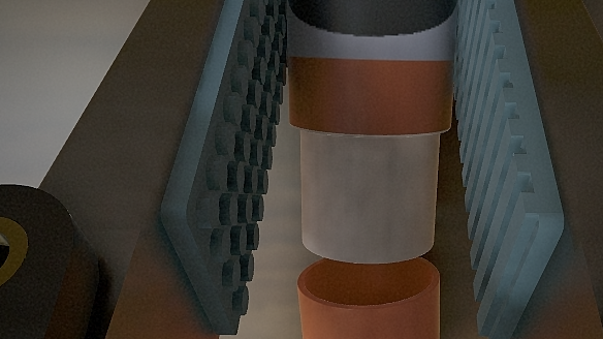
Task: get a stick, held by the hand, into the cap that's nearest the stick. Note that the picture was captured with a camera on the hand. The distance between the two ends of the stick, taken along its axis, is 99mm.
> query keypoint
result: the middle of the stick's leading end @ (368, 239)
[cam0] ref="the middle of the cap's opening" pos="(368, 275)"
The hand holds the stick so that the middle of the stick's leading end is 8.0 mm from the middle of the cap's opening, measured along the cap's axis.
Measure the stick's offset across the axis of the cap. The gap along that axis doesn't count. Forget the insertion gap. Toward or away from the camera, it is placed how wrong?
Too much toward the camera

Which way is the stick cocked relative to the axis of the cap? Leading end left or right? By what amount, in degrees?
3.6° left

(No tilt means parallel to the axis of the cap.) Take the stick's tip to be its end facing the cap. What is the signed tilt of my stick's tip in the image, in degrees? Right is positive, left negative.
-3.6°

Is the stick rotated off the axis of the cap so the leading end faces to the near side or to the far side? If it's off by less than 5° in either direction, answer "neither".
neither

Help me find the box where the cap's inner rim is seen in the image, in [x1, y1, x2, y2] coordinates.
[304, 252, 431, 304]

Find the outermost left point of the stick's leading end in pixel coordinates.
(302, 238)

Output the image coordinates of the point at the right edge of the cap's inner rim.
(432, 272)

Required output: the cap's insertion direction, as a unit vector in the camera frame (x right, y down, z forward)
[0.03, 0.95, 0.32]

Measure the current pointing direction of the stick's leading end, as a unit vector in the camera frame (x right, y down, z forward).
[-0.03, 0.95, 0.30]

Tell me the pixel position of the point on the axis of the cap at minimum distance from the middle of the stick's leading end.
(366, 234)

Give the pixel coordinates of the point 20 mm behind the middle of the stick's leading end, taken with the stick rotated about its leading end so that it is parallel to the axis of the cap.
(362, 124)

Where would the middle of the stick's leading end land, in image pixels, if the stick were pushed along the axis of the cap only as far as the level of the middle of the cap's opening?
(370, 281)
